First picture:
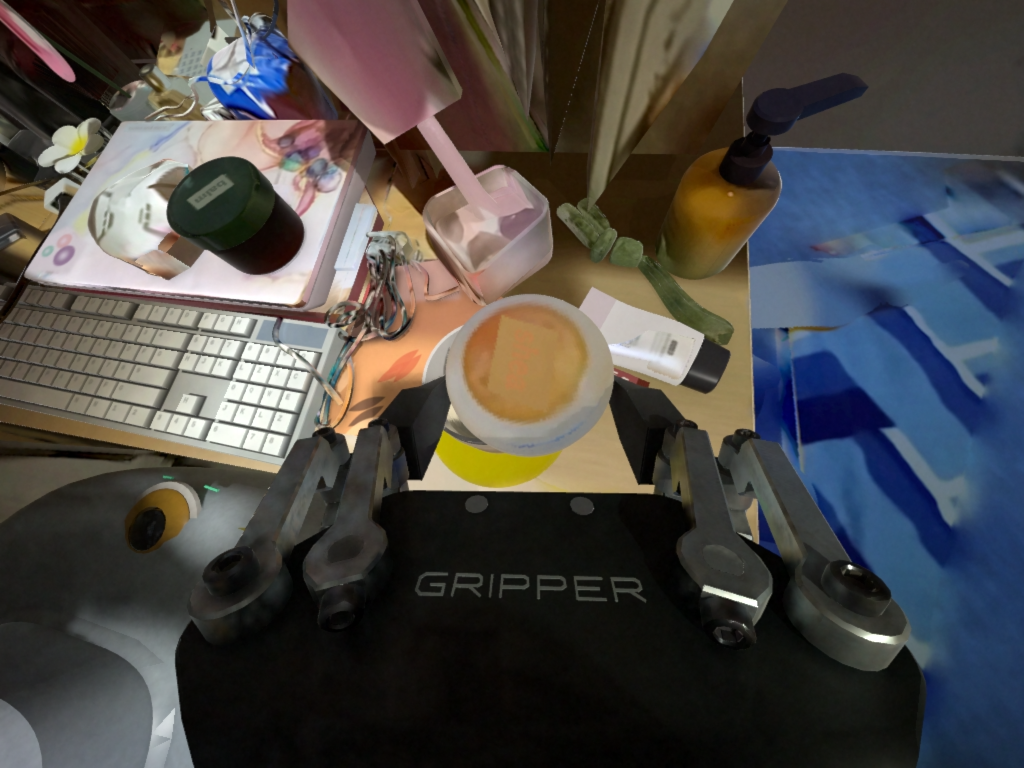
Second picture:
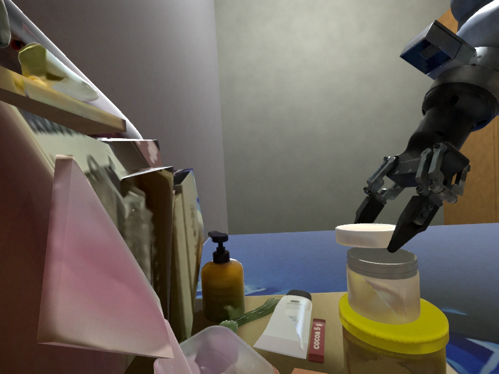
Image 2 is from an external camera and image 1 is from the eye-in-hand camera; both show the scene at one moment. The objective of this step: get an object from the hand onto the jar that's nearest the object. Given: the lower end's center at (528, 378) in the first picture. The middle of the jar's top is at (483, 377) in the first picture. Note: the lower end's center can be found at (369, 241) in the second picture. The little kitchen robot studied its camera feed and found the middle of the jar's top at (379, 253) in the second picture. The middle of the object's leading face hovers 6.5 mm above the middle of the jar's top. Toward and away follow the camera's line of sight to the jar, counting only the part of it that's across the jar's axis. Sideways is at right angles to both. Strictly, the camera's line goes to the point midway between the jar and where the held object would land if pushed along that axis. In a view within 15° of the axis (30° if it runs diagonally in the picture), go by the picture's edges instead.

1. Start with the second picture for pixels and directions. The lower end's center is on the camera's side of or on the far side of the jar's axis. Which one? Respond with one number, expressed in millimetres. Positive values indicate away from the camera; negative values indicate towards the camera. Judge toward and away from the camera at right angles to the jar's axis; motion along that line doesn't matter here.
20.6
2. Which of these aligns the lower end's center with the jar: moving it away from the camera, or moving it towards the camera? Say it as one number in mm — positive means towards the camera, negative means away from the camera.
20.6
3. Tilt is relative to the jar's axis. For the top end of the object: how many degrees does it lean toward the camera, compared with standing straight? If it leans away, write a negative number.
-4°
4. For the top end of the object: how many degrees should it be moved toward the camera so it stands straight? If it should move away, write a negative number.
+4°
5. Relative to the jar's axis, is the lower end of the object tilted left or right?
Right
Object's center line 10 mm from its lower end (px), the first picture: (528, 372)
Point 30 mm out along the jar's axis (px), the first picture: (467, 355)
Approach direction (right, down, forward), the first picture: [0.12, 0.28, 0.95]
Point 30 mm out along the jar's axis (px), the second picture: (378, 224)
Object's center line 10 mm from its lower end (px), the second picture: (368, 232)
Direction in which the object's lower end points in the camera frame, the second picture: [0.05, 1.00, -0.04]
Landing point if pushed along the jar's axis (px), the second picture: (369, 247)
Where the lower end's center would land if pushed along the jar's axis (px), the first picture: (529, 382)
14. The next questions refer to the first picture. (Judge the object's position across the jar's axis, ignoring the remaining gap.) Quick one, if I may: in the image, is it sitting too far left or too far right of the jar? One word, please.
right
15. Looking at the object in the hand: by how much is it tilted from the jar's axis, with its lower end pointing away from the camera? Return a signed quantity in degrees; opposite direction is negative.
3
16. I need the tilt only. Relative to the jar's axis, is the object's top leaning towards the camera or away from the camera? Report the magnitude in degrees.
3° towards
